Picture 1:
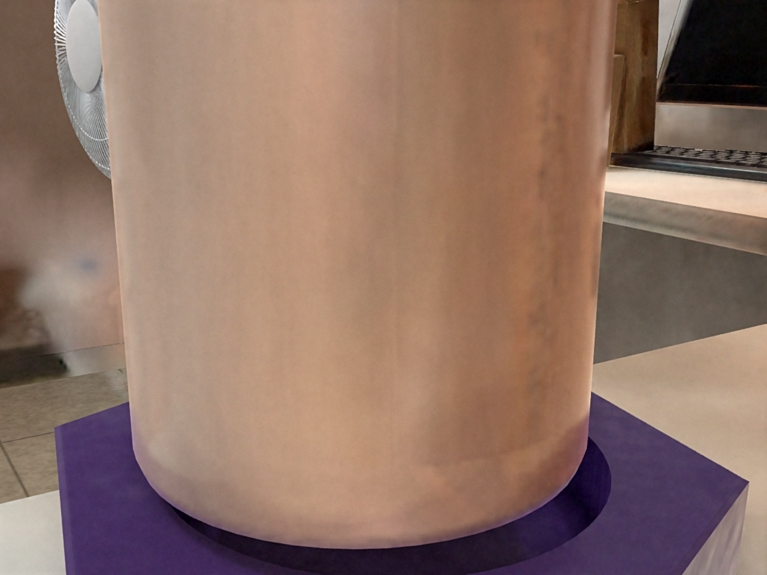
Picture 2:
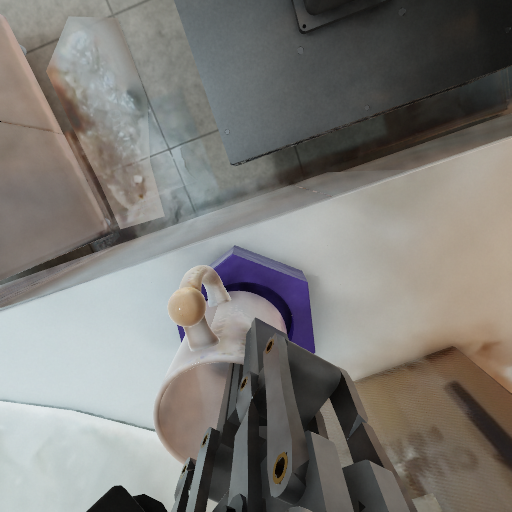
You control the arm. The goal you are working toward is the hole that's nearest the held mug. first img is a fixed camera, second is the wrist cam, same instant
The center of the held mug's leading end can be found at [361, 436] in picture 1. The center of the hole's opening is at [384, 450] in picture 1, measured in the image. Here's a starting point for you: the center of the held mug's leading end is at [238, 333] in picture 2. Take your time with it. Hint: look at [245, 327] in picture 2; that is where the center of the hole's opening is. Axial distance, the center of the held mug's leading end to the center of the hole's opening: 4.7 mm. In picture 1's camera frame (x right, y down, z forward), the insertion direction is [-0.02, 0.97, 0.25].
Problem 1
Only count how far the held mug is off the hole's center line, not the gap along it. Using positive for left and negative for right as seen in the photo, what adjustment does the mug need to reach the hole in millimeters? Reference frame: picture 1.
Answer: -4.4 mm

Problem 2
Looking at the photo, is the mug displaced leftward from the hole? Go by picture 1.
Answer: Yes
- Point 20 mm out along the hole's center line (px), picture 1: [387, 352]
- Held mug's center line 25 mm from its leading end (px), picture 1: [361, 308]
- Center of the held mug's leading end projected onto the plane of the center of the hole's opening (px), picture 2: [239, 330]
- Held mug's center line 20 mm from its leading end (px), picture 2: [237, 346]
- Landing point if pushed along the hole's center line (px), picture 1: [361, 459]
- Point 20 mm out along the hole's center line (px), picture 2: [244, 340]
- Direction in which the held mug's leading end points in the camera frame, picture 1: [0.00, 0.97, 0.25]

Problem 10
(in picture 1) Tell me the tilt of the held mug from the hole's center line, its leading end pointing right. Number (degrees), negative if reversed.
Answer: 1

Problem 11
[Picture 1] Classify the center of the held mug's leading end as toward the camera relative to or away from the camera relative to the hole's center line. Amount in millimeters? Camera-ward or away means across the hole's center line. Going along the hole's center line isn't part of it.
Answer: Toward, 4.1 mm
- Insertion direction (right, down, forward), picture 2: [0.00, -0.26, 0.96]

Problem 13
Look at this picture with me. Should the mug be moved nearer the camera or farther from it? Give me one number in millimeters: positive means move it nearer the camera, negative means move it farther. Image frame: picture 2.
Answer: +3.4 mm

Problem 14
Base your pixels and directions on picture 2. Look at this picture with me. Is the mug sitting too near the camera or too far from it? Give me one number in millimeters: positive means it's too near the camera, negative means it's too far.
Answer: -3.4 mm

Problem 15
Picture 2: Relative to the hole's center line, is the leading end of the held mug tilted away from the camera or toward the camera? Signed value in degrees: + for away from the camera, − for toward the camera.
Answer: 0
